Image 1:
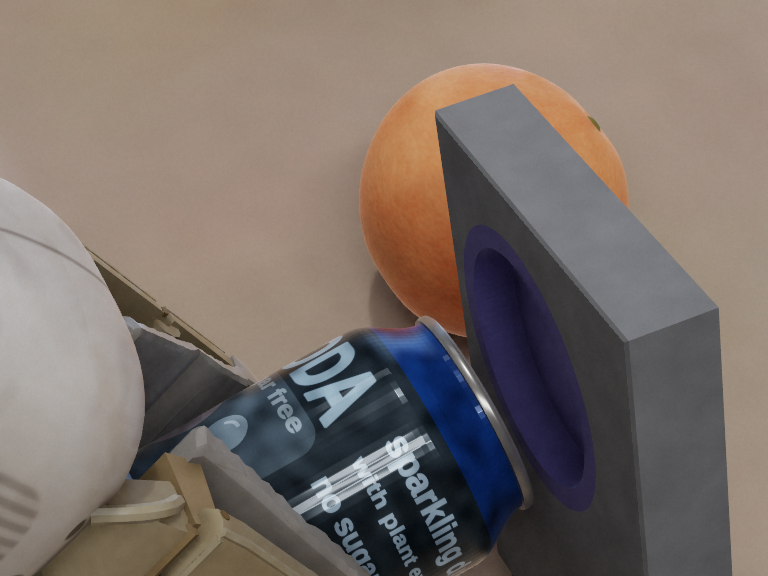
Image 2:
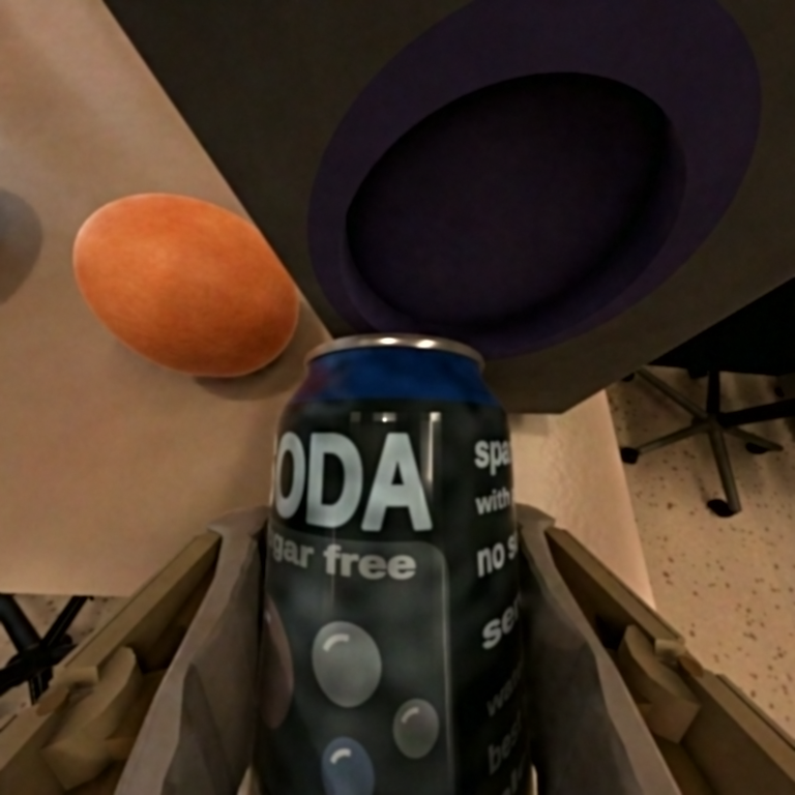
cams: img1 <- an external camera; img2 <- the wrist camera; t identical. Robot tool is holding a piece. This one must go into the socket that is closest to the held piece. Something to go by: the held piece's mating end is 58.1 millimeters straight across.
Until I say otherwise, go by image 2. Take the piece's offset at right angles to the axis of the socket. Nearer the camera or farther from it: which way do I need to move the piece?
Nearer the camera.
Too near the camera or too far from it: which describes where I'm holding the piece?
Too far from it.
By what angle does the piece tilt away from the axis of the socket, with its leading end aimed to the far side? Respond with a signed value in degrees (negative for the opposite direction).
-10
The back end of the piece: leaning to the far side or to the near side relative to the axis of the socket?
Far side
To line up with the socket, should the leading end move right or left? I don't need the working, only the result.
Right
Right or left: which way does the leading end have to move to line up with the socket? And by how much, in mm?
22 mm right
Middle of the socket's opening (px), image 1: (526, 368)
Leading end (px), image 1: (479, 409)
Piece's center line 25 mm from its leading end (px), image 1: (392, 458)
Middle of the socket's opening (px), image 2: (480, 285)
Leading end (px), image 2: (394, 367)
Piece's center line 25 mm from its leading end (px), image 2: (393, 446)
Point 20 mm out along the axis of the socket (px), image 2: (485, 370)
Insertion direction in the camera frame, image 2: [0.06, -0.94, 0.33]
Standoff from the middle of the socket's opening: 5 mm
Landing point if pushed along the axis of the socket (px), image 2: (395, 352)
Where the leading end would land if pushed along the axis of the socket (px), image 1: (499, 402)
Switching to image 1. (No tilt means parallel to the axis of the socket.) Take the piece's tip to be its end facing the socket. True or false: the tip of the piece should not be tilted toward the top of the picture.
True
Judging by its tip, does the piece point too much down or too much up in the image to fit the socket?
up
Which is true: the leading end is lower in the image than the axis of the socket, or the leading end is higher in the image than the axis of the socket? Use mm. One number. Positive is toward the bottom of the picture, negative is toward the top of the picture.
5
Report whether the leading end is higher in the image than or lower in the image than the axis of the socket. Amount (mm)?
5 mm lower
